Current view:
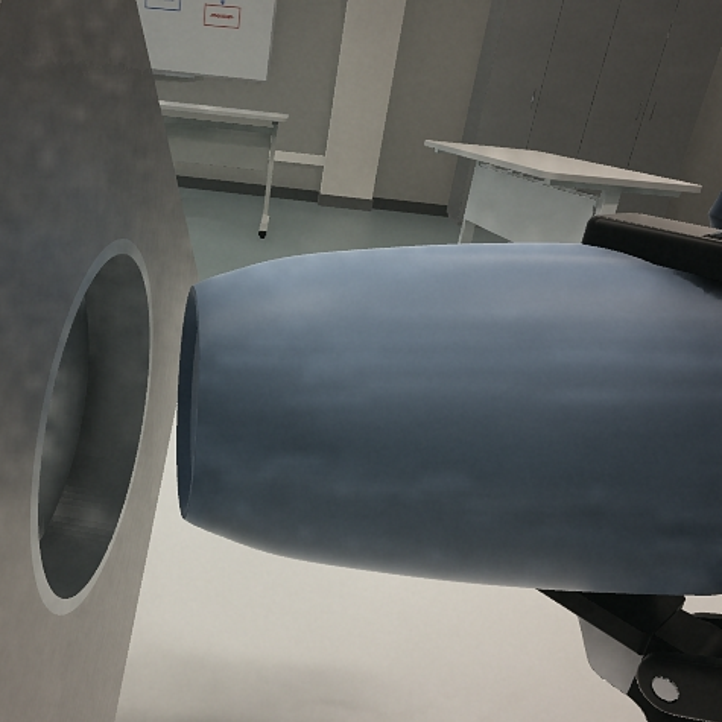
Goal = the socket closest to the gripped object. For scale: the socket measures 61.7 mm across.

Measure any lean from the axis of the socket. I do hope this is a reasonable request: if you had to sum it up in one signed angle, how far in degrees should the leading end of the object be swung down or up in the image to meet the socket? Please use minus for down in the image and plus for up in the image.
+7°
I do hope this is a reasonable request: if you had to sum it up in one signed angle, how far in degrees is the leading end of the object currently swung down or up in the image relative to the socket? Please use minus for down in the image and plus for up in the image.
-7°
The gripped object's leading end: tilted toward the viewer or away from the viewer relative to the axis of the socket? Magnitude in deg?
14 deg toward
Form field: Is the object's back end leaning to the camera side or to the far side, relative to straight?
The back end leans 14° to the far side.
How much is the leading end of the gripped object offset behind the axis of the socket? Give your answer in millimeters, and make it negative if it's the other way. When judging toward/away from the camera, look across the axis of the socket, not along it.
12.7
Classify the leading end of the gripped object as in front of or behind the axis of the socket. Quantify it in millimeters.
12.7 mm behind
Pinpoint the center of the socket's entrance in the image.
[106, 423]
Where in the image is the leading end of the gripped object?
[185, 401]
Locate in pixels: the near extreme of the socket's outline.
[46, 419]
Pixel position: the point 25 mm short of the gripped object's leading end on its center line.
[306, 405]
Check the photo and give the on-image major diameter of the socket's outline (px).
350
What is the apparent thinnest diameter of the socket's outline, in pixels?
95
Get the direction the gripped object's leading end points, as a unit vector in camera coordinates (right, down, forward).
[-0.99, -0.04, -0.16]
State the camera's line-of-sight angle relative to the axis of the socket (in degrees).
75
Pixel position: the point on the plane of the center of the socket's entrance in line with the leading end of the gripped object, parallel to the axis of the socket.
[128, 392]
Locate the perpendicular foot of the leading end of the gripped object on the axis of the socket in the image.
[169, 432]
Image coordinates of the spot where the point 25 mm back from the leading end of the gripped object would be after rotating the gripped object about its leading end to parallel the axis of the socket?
[309, 419]
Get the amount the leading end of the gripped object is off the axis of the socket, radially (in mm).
14.2
